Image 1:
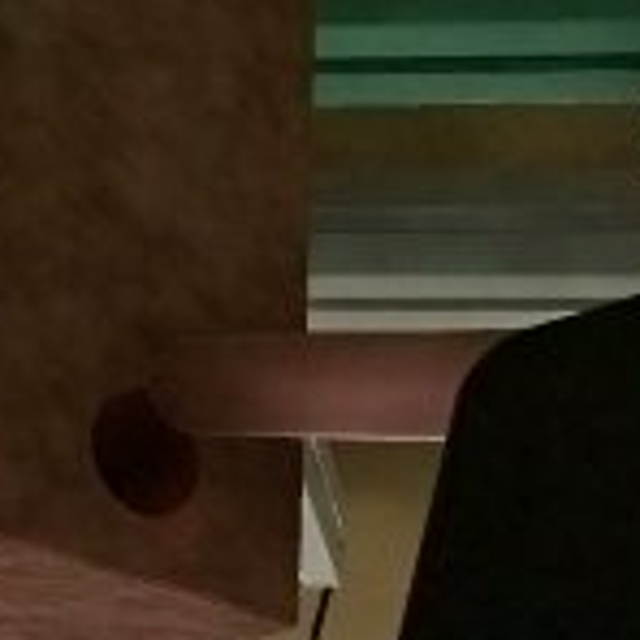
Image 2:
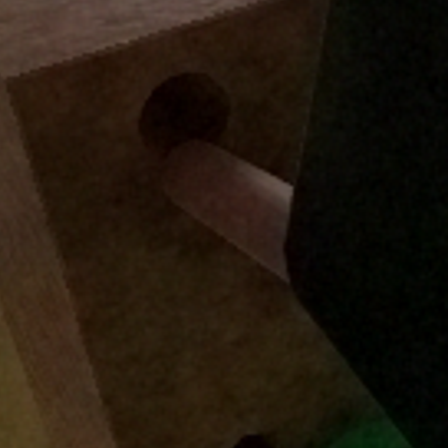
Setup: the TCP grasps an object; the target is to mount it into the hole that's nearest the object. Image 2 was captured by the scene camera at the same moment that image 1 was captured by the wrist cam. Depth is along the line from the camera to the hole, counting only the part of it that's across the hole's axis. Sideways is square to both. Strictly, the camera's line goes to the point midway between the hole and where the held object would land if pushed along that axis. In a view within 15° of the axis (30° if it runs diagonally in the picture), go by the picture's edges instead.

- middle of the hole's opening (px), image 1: (146, 452)
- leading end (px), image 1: (177, 386)
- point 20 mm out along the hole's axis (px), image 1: (372, 358)
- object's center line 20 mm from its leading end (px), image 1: (398, 385)
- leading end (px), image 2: (188, 170)
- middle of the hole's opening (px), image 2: (186, 116)
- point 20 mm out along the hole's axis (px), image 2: (307, 235)
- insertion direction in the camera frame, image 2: [-0.62, -0.49, 0.62]
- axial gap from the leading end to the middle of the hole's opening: 1.3 mm
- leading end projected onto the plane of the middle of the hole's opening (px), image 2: (181, 163)
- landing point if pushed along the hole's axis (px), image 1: (163, 392)
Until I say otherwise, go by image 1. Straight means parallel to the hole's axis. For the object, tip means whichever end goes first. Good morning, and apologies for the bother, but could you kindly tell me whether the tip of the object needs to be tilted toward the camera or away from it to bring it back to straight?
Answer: Toward
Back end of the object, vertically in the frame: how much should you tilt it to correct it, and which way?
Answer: 14.2°, up
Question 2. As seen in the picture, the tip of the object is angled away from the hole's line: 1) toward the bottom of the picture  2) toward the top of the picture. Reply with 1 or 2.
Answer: 2
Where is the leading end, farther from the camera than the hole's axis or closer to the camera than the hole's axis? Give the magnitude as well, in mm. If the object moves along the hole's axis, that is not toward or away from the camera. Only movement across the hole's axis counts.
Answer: farther, 3.3 mm
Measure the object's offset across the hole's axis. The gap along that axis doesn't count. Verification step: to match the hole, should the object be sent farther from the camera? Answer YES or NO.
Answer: NO
